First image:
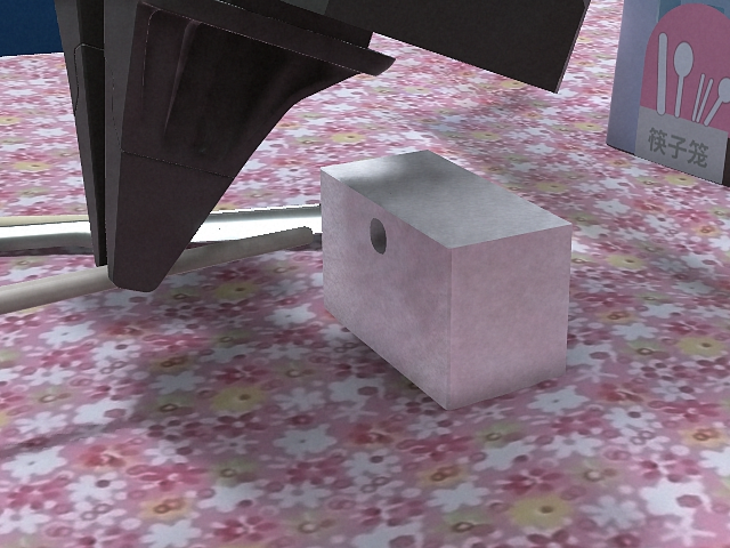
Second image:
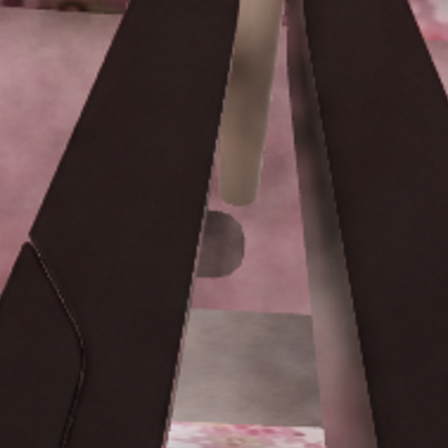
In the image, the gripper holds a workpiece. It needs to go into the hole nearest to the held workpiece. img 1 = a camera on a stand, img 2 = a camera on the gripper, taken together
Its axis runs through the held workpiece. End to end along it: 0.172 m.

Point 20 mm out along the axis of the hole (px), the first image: (307, 249)
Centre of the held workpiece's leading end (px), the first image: (310, 234)
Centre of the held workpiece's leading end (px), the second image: (238, 191)
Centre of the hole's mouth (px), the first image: (378, 236)
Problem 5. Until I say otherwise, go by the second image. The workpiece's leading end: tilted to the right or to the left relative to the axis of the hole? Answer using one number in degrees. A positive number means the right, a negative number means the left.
3
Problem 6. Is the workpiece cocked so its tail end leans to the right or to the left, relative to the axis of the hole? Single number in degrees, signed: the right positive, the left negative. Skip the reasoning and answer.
-3
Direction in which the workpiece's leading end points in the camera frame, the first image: [0.87, -0.20, 0.46]
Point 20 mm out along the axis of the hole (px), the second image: (223, 156)
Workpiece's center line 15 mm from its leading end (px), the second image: (245, 116)
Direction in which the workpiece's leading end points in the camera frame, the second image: [-0.06, 0.67, 0.74]
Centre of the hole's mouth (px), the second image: (207, 243)
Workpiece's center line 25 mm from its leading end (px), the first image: (218, 253)
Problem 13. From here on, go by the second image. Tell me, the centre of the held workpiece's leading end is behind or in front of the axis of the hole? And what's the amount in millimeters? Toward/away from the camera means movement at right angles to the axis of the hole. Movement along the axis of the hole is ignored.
3 mm in front
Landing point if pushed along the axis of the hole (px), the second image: (222, 268)
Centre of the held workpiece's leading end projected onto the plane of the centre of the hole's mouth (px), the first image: (374, 222)
